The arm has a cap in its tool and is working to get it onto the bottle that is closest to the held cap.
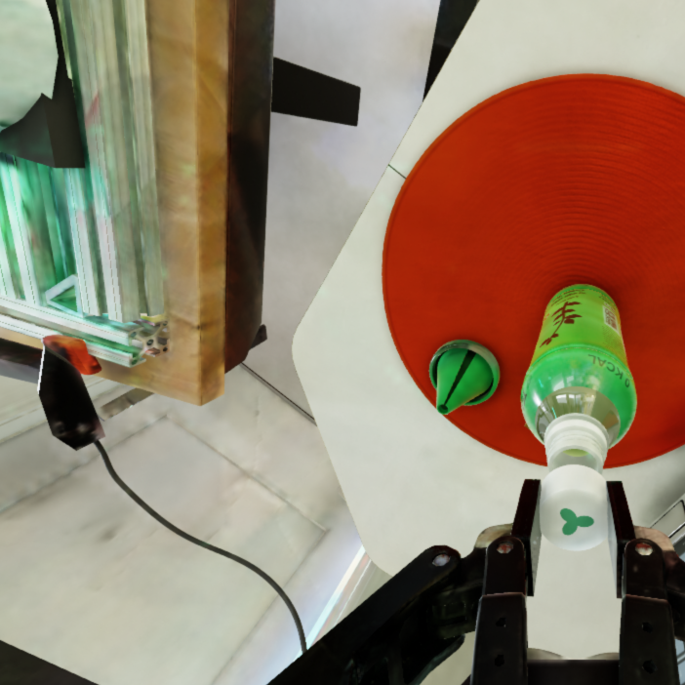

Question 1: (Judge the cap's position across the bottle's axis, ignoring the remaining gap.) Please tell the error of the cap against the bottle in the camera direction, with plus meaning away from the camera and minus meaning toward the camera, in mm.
+3.6 mm

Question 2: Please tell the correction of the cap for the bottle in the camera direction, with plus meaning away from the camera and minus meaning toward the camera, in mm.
-3.6 mm

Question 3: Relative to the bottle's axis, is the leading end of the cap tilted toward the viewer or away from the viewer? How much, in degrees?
away, 5.8 degrees
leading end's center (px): (574, 493)
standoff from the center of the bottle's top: 11.9 mm
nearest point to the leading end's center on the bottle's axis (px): (574, 487)
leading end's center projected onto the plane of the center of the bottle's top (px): (575, 474)
